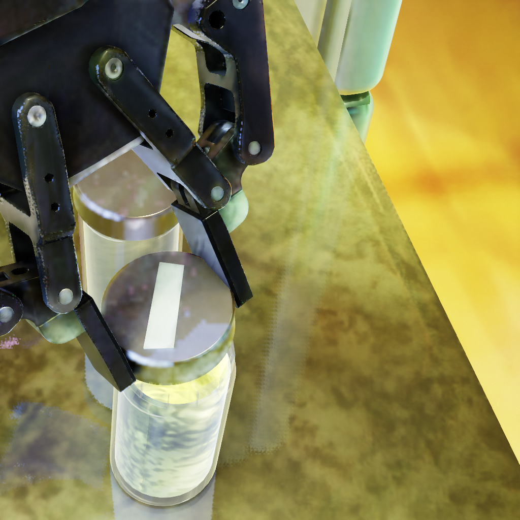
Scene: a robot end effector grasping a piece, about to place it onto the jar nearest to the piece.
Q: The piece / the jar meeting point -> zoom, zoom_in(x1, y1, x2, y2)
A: zoom_in(50, 230, 300, 480)
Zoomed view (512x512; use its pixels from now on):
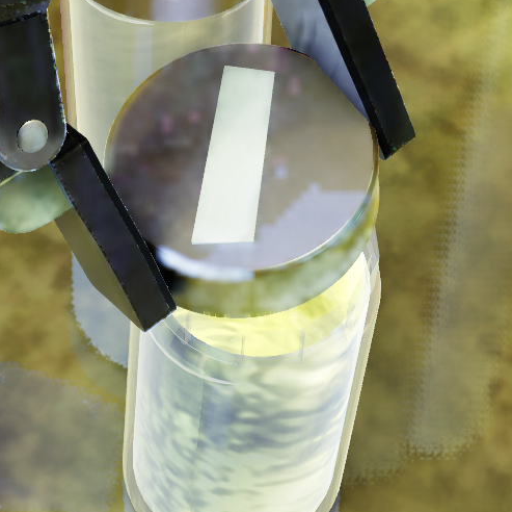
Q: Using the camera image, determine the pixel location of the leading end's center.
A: [242, 196]
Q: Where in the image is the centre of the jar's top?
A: [262, 238]
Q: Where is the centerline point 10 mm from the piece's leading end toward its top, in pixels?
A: [239, 165]
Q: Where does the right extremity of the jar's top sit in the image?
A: [379, 246]
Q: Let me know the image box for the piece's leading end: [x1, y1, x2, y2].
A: [105, 82, 379, 319]
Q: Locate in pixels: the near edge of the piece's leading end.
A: [234, 319]
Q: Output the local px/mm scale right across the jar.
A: 6.0
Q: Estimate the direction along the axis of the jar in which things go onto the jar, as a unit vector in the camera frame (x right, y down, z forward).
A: [-0.10, 0.61, 0.79]
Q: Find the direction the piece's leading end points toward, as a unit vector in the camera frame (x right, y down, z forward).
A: [-0.02, 0.56, 0.83]
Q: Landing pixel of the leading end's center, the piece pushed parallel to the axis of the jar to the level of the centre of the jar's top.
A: [241, 213]
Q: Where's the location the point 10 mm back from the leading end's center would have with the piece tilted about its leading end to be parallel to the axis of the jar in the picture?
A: [245, 162]
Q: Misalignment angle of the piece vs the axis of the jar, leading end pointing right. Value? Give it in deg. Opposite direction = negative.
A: 5
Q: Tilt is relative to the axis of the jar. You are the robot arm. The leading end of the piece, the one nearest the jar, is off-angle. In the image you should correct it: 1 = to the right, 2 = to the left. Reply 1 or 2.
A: 2
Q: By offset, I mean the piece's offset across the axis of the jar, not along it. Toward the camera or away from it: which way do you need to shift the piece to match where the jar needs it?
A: Toward
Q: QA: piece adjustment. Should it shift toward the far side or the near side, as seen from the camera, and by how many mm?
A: Near side, 4.7 mm
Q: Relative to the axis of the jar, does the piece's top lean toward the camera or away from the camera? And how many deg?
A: toward, 4 degrees
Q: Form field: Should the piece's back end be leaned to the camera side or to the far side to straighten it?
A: The back end should be leaned 4° to the far side.
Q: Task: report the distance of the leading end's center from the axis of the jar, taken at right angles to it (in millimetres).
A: 6.0 mm
